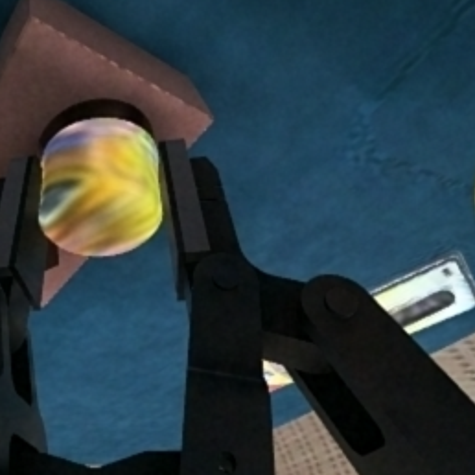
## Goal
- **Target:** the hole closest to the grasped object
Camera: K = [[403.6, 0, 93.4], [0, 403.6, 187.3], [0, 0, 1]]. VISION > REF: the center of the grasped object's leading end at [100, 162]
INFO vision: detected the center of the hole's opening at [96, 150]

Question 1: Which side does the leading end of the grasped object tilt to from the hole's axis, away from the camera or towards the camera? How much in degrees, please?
4.1° towards
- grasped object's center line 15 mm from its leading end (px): [100, 200]
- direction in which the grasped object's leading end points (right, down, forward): [-0.01, -0.75, 0.67]
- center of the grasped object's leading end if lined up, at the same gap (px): [98, 162]
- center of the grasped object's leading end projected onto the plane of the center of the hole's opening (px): [97, 150]
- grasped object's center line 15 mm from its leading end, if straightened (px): [107, 196]
